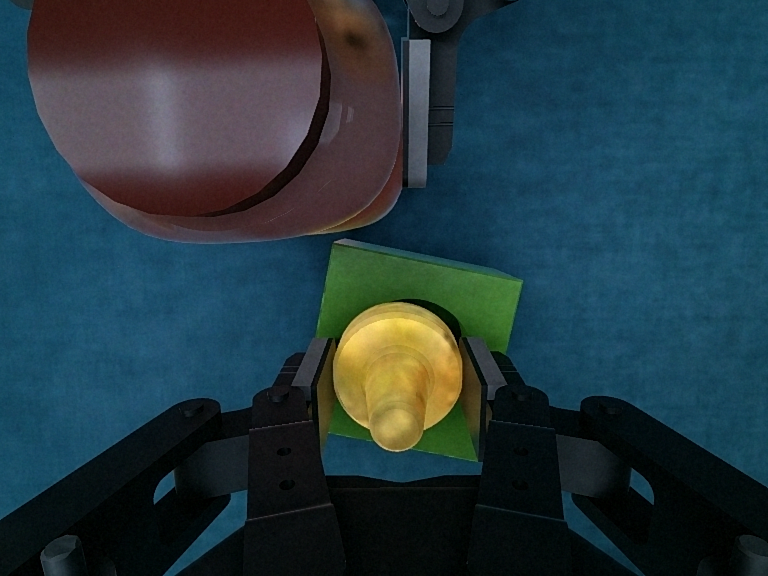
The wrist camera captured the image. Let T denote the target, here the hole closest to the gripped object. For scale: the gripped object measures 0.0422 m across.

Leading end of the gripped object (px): (397,360)
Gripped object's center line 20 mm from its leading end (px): (397,383)
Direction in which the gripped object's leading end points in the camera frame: [0.03, -0.19, 0.98]
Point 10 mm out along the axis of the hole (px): (411,370)
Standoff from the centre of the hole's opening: 1.5 mm
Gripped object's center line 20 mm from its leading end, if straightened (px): (398,379)
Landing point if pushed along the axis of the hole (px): (397,359)

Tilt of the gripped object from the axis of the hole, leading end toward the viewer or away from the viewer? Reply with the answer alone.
Toward

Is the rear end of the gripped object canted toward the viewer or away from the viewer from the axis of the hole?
Away

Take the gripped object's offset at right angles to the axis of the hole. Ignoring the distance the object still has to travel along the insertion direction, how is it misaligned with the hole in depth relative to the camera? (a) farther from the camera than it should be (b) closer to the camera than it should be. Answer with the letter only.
b

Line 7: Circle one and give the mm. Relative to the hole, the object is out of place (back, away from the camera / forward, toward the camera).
Forward, toward the camera, 1.2 mm

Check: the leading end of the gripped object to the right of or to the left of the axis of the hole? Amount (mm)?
Left, 4.4 mm

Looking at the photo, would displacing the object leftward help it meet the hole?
No

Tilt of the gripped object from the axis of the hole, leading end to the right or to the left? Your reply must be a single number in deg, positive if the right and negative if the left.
1

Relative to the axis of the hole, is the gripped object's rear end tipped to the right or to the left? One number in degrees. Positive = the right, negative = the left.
-1
